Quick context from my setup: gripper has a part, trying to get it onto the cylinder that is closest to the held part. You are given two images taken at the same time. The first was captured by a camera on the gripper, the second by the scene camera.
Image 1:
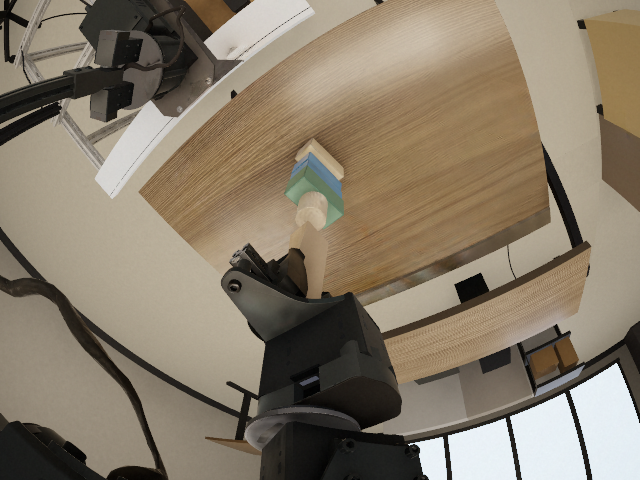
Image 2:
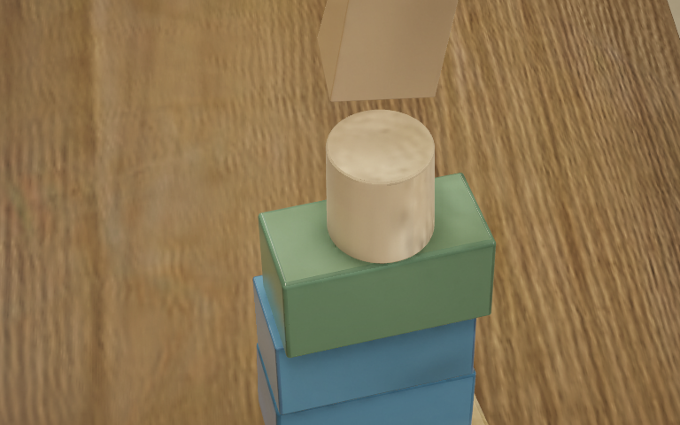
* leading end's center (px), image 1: (310,237)
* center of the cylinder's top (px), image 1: (310,220)
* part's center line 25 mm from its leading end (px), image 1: (308,251)
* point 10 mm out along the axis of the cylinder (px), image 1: (309,226)
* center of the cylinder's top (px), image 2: (379,144)
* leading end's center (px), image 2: (375,72)
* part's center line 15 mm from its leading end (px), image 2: (385,33)
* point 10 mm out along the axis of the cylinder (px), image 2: (379,116)
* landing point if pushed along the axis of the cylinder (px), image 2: (376,149)
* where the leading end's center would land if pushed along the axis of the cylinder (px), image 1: (312,220)
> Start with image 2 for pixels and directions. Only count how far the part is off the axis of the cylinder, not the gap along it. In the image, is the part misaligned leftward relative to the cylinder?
Yes
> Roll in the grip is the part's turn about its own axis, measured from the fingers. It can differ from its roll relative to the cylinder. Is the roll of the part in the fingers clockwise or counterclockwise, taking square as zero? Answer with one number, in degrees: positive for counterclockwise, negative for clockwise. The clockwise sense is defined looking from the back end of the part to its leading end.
6
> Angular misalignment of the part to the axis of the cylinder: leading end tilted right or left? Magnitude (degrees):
10° left
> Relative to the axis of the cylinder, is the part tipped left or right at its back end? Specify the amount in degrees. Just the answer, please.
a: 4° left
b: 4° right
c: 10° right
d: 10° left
c
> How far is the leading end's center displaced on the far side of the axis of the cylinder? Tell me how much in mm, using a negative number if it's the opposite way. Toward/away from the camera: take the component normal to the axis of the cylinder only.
-1.8
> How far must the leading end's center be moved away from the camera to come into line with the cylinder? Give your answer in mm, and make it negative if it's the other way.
1.8
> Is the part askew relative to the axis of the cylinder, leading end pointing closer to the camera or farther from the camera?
farther
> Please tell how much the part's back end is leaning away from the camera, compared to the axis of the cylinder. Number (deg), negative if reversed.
-8
